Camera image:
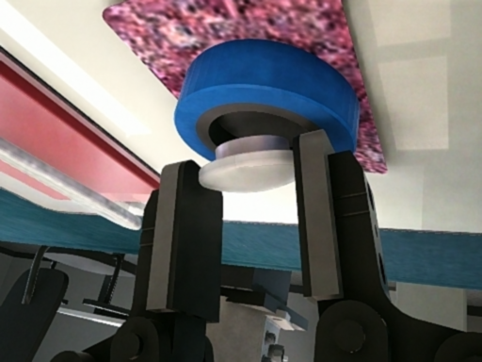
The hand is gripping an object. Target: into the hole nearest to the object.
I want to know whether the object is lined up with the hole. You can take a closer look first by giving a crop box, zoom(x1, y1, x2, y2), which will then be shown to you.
zoom(120, 0, 380, 260)
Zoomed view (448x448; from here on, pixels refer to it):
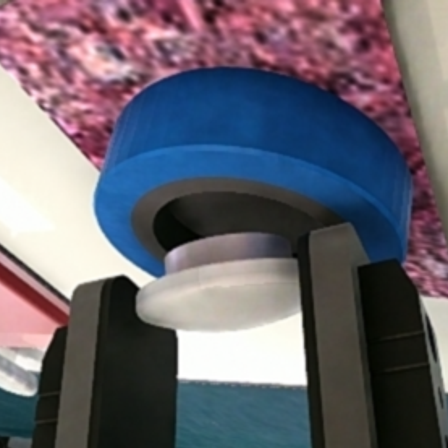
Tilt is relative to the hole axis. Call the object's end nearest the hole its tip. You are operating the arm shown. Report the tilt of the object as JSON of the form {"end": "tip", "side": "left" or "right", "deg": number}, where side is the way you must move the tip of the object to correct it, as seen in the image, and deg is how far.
{"end": "tip", "side": "right", "deg": 19}
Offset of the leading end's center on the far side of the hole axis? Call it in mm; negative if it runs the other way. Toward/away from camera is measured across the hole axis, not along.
-4.9
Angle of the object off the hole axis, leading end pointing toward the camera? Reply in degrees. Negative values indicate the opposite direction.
11
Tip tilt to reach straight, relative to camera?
11° away from the camera.
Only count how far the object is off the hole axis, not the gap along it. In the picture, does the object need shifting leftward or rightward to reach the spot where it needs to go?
It needs shifting rightward.
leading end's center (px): (227, 253)
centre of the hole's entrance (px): (245, 245)
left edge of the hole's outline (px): (152, 226)
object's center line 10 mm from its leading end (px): (235, 317)
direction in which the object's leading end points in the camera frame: [-0.12, -0.97, 0.20]
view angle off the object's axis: 74°
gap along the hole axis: 4.6 mm
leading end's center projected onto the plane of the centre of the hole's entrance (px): (232, 227)
